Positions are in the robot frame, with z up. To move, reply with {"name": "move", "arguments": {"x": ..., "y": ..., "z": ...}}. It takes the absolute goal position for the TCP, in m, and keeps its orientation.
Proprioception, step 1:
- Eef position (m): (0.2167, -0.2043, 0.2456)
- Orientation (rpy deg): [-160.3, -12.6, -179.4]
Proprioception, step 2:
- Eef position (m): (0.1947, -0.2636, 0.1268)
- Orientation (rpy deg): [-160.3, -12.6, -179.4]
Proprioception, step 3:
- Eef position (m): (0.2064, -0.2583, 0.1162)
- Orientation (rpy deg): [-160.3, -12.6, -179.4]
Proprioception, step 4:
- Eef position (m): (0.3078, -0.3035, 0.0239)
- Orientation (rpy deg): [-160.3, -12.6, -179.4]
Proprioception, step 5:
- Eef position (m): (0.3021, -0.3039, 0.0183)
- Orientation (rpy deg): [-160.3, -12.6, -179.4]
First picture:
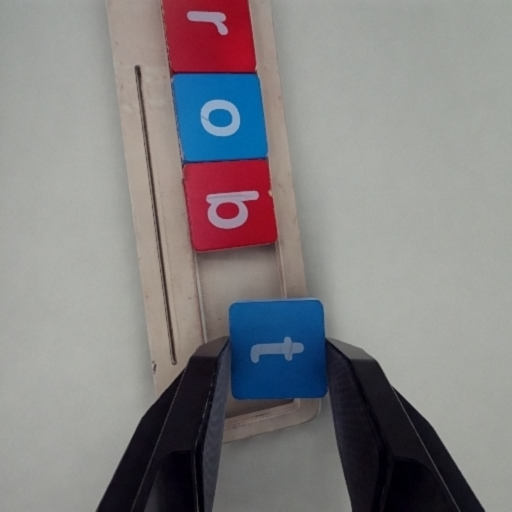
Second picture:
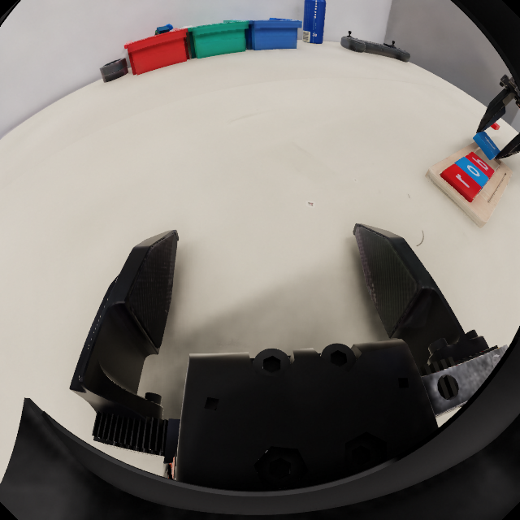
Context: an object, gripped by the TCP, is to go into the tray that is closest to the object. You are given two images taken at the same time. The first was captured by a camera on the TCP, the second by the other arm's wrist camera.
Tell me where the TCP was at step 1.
(0.2167, -0.2043, 0.2456)
